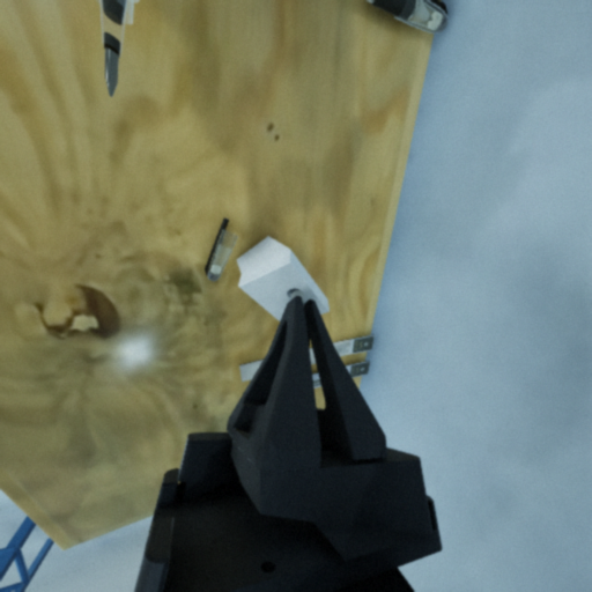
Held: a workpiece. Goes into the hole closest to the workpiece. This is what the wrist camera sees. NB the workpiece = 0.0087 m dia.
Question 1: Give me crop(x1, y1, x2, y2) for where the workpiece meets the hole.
crop(230, 240, 350, 360)
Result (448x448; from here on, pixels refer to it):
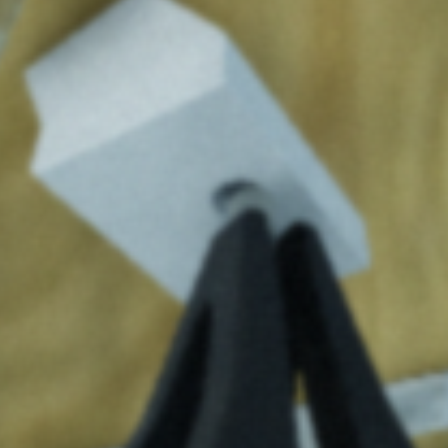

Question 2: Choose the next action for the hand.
Tilt the workpiece's tail end 8° to the left and 14° further from the camera, pivoting on its leading end. Move the workpiece 2.1 mm to the left. Then push it straight in.
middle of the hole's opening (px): (240, 200)
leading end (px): (252, 206)
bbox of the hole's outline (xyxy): [211, 180, 269, 219]
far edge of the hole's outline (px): (241, 219)
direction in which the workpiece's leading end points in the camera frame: [-0.13, -0.57, 0.81]
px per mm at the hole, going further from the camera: 3.7
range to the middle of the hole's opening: 13.7 cm
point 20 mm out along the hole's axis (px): (240, 292)
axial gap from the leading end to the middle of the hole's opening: 1.7 mm
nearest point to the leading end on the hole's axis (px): (240, 207)
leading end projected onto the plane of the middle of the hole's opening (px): (252, 199)
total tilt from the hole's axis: 16°
